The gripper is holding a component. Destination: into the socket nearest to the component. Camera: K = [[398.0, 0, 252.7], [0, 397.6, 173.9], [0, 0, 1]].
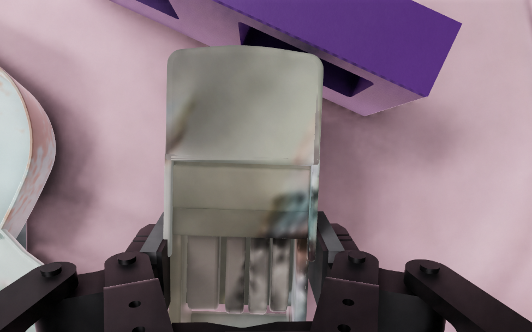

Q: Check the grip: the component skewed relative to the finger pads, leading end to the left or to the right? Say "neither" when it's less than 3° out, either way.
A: neither

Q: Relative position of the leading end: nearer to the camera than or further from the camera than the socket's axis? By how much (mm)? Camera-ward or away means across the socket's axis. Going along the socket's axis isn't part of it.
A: 13.2 mm nearer

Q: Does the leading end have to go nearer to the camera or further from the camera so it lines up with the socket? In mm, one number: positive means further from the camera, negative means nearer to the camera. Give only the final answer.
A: 13.2

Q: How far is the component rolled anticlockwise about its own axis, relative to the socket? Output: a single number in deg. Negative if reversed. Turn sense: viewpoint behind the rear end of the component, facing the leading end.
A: -1

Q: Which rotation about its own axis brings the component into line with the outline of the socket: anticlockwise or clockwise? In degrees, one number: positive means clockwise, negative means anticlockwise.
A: -1

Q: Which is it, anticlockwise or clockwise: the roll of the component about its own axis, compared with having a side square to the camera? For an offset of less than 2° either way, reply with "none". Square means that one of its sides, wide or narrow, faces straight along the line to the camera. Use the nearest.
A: none

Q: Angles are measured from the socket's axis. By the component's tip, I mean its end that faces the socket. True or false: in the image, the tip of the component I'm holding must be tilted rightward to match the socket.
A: True

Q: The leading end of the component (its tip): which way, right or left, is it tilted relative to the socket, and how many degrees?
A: Left, 22°

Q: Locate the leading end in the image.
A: [246, 56]

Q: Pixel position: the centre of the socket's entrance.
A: [300, 63]

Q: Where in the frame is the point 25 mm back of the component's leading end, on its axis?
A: [244, 128]

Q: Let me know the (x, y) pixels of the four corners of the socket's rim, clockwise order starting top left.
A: [237, 20], [375, 83], [349, 97], [241, 48]

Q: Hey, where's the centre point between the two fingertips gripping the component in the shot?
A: [243, 238]

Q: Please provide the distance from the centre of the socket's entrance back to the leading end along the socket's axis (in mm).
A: 8.7

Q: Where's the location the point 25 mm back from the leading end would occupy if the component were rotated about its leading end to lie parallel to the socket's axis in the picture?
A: [217, 121]

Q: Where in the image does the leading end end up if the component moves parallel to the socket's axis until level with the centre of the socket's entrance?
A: [256, 32]
